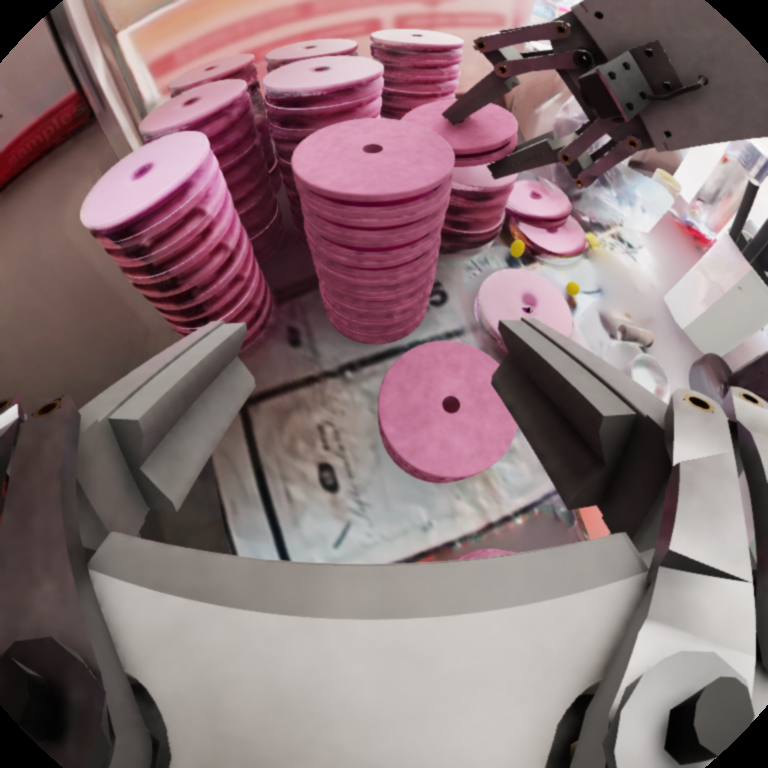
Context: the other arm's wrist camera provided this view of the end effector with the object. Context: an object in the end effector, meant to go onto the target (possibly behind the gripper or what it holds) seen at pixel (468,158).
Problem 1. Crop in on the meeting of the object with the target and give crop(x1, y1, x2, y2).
crop(380, 60, 600, 280)
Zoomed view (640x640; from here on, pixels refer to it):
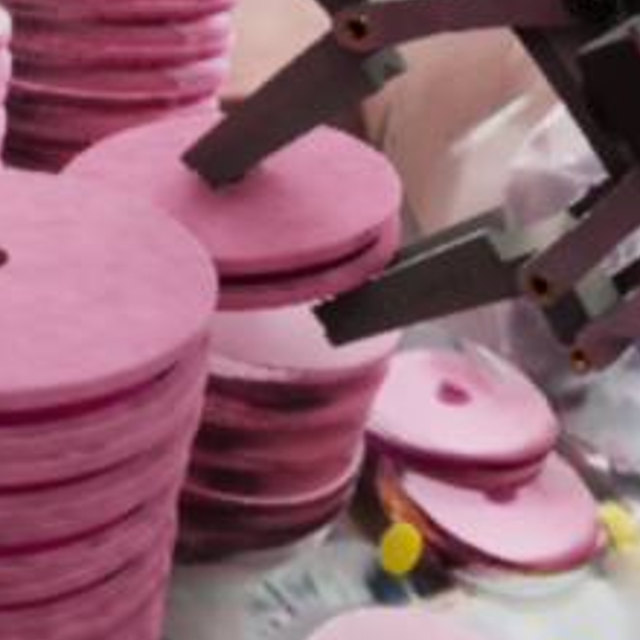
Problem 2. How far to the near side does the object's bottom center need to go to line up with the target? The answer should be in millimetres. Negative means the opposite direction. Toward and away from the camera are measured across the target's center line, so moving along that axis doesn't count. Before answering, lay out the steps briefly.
Bottom at [229, 224], target at [258, 286]
Gap along the axis ≈ 30.4 mm
Pushed straight on, it lands at [213, 315]
Its miss has a component of 37.9 px to the near side
Scale that way ≈ 1.63 px/mm
Offset = 37.9 / 1.63 = 23.3 mm
So: -23.3
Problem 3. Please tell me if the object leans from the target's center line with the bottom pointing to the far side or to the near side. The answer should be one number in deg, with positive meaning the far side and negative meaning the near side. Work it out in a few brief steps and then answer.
Bottom at [229, 224]
10 mm back along its center line: [226, 193]
If it were straight, that would be at [235, 193]
The difference has a component of 1.1 px to the near side
At about 1.47 px/mm, that's 1.1 / 1.47 = 0.7 mm
Its upper end leans asin(0.7 / 10) = 4° that way, so its bottom points to the far side
So: 4
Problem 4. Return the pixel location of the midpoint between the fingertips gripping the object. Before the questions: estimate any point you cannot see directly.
[279, 234]
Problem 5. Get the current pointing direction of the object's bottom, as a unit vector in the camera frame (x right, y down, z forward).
[0.22, 0.34, 0.91]
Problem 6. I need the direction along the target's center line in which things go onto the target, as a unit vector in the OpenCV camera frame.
[-0.01, 0.37, 0.93]
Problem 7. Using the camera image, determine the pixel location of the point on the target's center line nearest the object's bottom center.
[276, 200]
